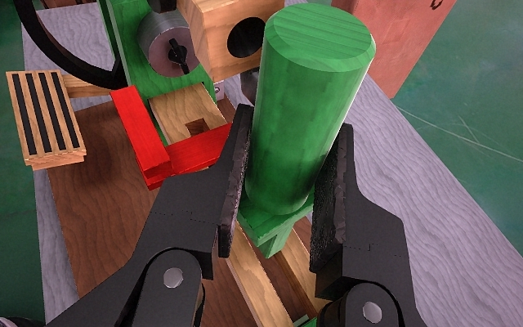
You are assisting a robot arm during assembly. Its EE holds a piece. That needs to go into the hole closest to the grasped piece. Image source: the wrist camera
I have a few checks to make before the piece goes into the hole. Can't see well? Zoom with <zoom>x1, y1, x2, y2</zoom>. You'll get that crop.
<zoom>140, 87, 380, 327</zoom>
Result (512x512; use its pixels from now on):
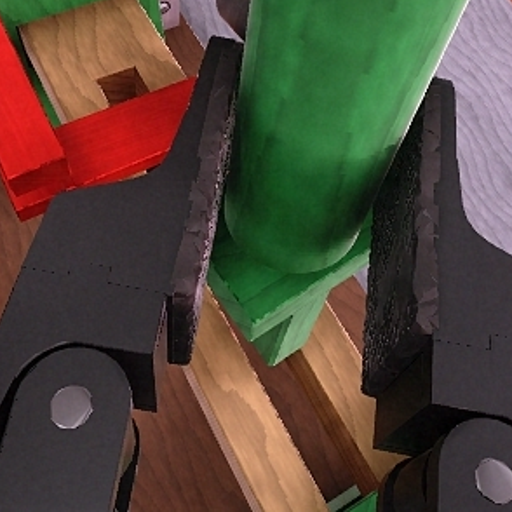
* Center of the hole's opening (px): (249, 311)
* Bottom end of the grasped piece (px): (260, 318)
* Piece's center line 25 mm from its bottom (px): (276, 266)
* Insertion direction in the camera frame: [-0.09, 0.52, 0.85]
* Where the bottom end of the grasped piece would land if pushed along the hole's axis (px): (259, 323)
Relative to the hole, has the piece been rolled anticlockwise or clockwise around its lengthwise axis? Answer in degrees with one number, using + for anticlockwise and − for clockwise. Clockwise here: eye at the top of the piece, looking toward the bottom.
5.9
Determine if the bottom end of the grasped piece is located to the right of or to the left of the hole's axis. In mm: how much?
Right, 2.8 mm
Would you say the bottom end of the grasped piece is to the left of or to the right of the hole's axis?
Right
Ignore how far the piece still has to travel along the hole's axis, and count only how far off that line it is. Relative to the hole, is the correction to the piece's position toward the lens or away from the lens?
Away from the lens
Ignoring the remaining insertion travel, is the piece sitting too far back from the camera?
No.
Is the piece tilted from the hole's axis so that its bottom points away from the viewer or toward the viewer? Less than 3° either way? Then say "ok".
Toward
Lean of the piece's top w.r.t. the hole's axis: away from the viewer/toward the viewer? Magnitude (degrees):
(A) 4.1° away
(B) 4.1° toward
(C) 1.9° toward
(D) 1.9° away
A
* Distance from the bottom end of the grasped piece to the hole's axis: 3.5 mm
